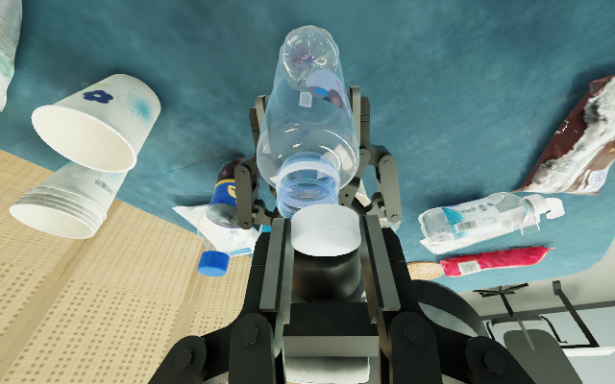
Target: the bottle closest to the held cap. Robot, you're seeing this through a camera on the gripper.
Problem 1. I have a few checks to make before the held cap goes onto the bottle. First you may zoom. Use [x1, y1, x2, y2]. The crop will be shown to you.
[240, 120, 410, 290]
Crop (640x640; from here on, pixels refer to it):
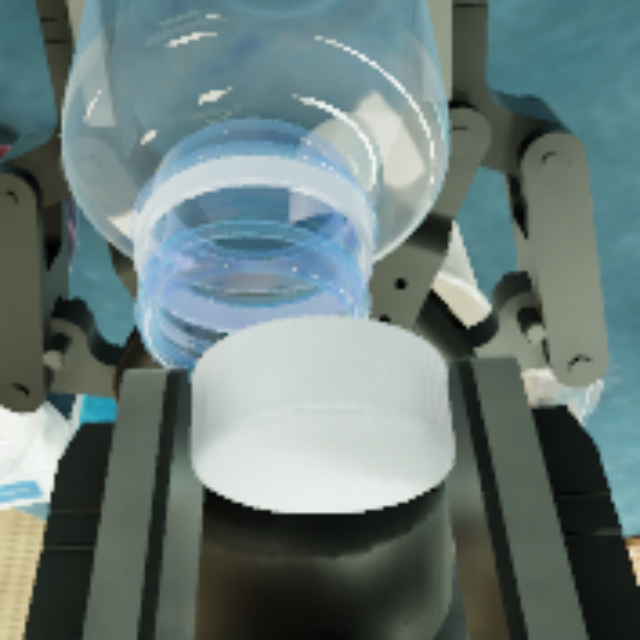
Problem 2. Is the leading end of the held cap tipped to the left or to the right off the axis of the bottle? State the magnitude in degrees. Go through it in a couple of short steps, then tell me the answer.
Leading end at (318, 381)
10 mm back along its center line: (321, 456)
If it were straight, that would be at (321, 453)
The difference has a component of 0.3 px to the left
At about 8.45 px/mm, that's 0.3 / 8.45 = 0.0 mm
Its tail end leans asin(0.0 / 10) = 0° that way
Final answer: 0 degrees
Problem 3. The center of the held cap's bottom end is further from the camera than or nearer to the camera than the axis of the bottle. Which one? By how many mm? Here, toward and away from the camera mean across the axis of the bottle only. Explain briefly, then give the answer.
Leading end at (318, 381), bottle at (252, 335)
Gap along the axis ≈ 2.8 mm
Pushed straight on, it lands at (317, 362)
Its miss has a component of 27.6 px further from the camera
Scale that way ≈ 4.56 px/mm
Offset = 27.6 / 4.56 = 6.1 mm
Final answer: 6.1 mm further
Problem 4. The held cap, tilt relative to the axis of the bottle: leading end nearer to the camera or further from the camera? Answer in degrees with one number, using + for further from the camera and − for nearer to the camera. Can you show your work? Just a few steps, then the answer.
Leading end at (318, 381)
10 mm back along its center line: (321, 456)
If it were straight, that would be at (321, 453)
The difference has a component of 3.3 px further from the camera
At about 4.02 px/mm, that's 3.3 / 4.02 = 0.8 mm
Its tail end leans asin(0.8 / 10) = 5° that way, so its leading end points nearer to the camera
Final answer: -5
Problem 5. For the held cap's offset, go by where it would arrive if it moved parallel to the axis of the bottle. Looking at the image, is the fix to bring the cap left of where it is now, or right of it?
The fix is to bring it left.
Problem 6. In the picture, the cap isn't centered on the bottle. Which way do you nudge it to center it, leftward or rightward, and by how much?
Leftward, 8.1 mm
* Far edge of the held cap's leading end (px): (315, 434)
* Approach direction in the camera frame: [0.01, -0.77, 0.64]
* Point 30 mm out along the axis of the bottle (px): (249, 580)
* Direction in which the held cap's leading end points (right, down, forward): [0.01, -0.82, 0.58]
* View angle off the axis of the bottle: 54 degrees
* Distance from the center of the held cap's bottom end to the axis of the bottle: 10.1 mm
